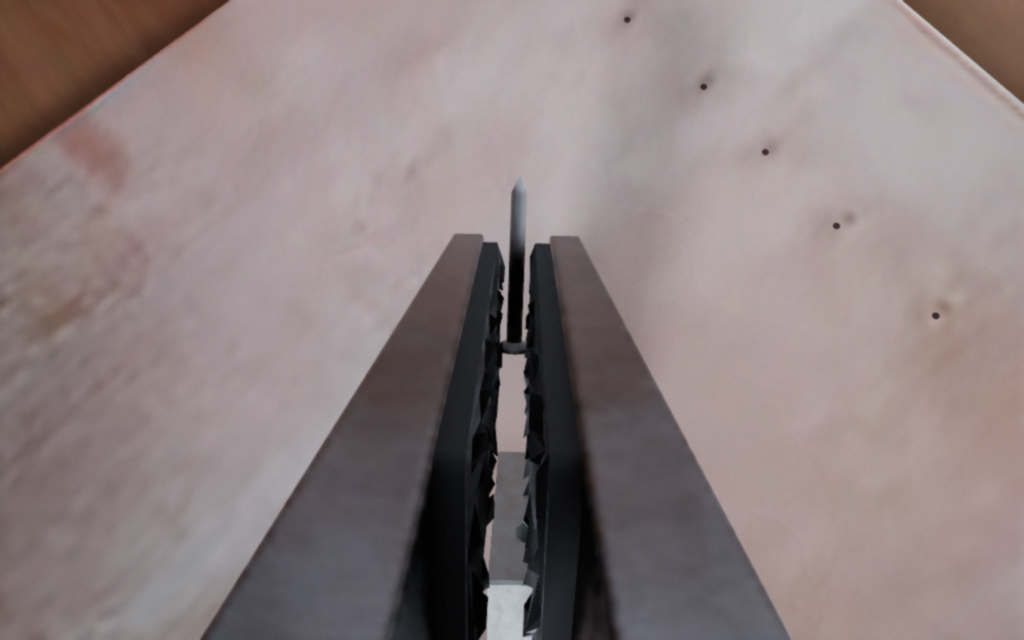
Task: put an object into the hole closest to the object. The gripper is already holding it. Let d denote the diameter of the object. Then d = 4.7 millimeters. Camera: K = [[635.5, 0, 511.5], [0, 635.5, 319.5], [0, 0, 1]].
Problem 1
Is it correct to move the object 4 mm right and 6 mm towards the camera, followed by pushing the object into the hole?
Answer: No. That move goes the wrong way. Move the object 4 mm right and 6 mm away from the camera. Then push it straight in.
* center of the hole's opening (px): (535, 532)
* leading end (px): (513, 350)
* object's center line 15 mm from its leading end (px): (517, 242)
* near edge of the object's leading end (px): (513, 355)
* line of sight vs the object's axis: 74 degrees
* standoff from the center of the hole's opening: 32 mm
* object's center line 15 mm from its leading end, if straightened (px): (515, 242)
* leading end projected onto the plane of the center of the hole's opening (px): (510, 554)
